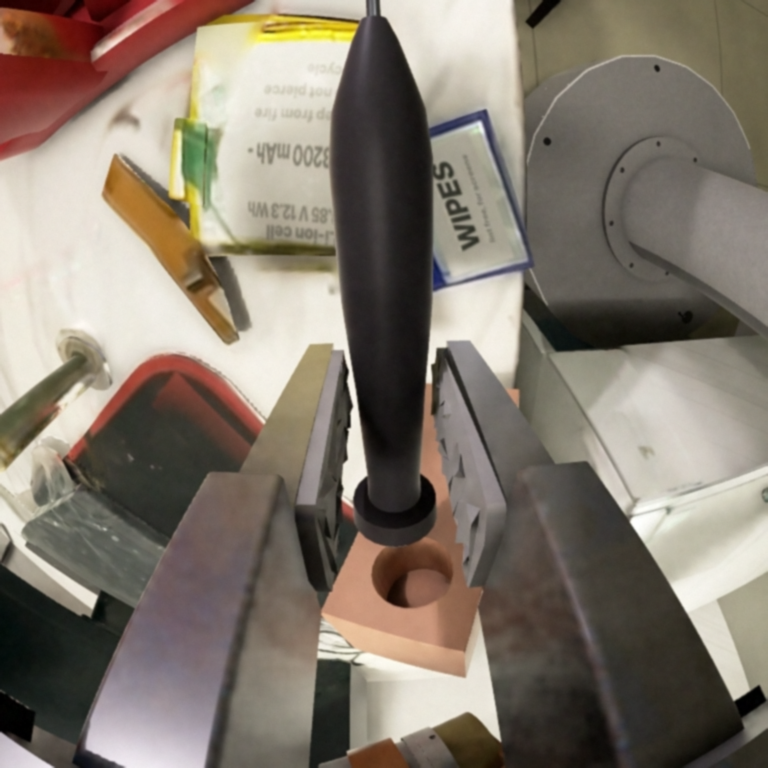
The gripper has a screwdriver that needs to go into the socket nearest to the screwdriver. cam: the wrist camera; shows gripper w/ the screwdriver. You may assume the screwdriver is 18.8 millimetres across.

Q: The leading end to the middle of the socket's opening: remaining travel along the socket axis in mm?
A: 28 mm

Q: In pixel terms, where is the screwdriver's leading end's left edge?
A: (357, 526)

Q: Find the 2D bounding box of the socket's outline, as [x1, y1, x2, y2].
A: [371, 536, 453, 608]

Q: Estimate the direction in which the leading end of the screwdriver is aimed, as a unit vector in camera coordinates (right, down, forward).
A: [0.04, 0.85, 0.53]

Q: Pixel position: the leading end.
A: (395, 519)

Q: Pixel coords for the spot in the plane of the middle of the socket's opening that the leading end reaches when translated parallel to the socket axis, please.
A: (411, 569)

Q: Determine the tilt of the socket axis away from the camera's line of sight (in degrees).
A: 27°

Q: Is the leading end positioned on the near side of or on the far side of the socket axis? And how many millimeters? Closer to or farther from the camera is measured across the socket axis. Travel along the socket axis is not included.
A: 0 mm

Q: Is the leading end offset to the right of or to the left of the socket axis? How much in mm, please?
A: 0 mm

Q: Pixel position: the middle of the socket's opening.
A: (412, 570)

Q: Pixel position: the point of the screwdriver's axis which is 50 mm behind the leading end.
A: (386, 312)

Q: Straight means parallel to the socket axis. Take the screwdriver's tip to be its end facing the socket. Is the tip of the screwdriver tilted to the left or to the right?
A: The tip is tilted to the left.

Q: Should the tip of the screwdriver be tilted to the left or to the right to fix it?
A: The tip should be tilted to the right.

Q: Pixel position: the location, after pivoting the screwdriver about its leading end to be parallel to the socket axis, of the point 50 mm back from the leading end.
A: (338, 327)

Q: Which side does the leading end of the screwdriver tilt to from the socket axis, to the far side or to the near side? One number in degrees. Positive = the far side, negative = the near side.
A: -2

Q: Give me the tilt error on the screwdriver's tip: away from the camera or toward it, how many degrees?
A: Toward the camera, 2°

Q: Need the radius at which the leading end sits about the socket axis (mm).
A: 0 mm
